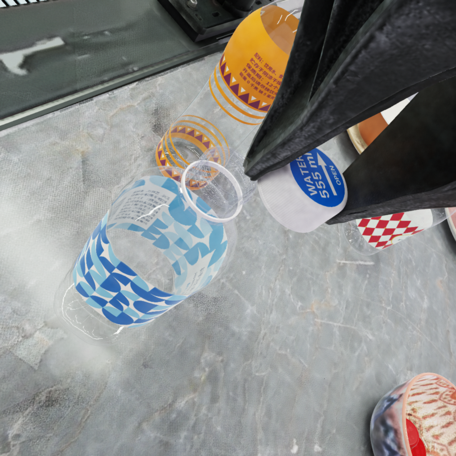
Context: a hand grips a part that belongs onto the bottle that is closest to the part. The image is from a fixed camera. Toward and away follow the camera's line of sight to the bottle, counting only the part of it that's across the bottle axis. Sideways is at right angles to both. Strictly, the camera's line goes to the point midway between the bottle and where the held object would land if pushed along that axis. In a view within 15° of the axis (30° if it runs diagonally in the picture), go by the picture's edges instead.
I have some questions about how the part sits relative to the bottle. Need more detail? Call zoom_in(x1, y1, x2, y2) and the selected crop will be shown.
zoom_in(180, 100, 430, 350)
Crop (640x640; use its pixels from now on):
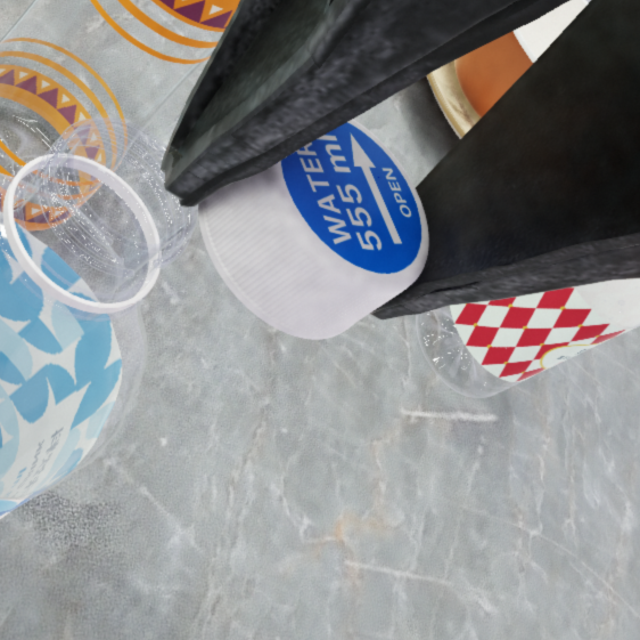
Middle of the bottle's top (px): (133, 184)
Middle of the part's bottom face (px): (283, 244)
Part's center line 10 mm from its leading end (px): (329, 209)
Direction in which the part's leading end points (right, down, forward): [-0.52, 0.42, 0.74]
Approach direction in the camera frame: [-0.52, 0.42, 0.74]
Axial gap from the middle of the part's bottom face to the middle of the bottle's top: 16.9 mm
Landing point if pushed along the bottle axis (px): (215, 296)
